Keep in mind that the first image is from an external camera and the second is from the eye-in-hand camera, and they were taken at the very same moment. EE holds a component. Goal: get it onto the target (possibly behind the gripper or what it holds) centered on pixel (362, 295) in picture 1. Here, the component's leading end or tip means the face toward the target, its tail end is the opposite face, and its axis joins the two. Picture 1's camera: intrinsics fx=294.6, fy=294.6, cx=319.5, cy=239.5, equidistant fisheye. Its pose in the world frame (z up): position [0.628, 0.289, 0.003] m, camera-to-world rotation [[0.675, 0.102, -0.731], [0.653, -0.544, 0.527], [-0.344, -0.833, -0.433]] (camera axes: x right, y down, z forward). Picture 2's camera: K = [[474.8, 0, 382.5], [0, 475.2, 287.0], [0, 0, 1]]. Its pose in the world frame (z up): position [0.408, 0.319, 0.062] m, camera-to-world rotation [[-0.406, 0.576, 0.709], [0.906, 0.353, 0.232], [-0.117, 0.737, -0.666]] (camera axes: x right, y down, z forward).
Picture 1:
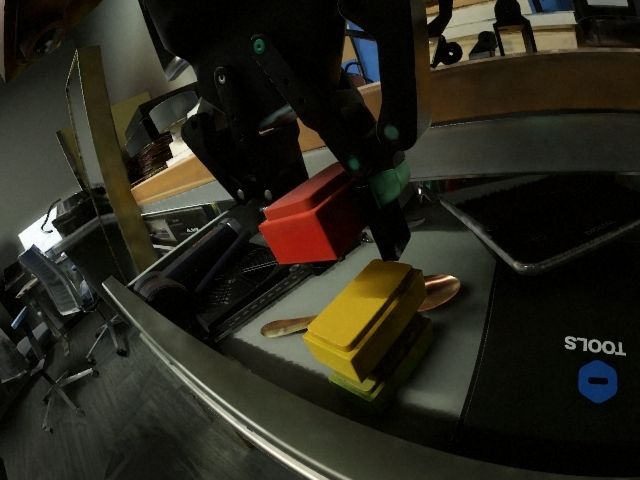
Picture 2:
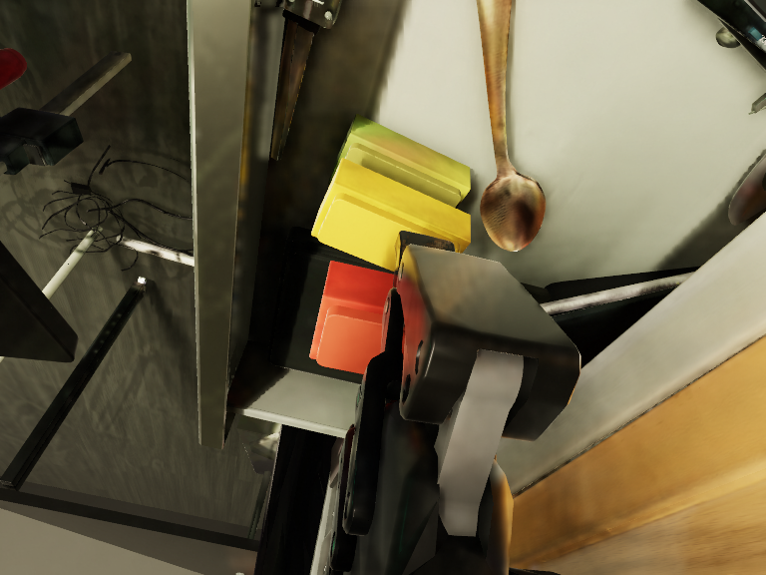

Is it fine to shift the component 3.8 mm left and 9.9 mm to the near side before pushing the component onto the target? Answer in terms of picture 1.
Not yet. Swing the component's tail end 5° right and 6° to the near side, pivoting on its leading end. Turn it 11° clockwise, as seen from its tail end. Then make that move, and guide it straight on.
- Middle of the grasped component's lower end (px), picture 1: (344, 223)
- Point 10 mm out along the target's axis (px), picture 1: (356, 280)
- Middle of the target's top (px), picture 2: (388, 246)
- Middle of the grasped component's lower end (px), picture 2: (405, 310)
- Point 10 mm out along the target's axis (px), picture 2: (385, 262)
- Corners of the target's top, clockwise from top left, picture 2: (335, 196), (463, 251), (432, 288), (314, 241)
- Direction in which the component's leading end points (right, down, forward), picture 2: [0.05, -0.66, 0.75]
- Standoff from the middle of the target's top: 35.2 mm
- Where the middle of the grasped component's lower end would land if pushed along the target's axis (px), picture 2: (412, 246)
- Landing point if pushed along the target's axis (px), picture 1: (365, 282)
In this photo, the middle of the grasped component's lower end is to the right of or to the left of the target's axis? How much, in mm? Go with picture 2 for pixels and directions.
Right, 10.5 mm
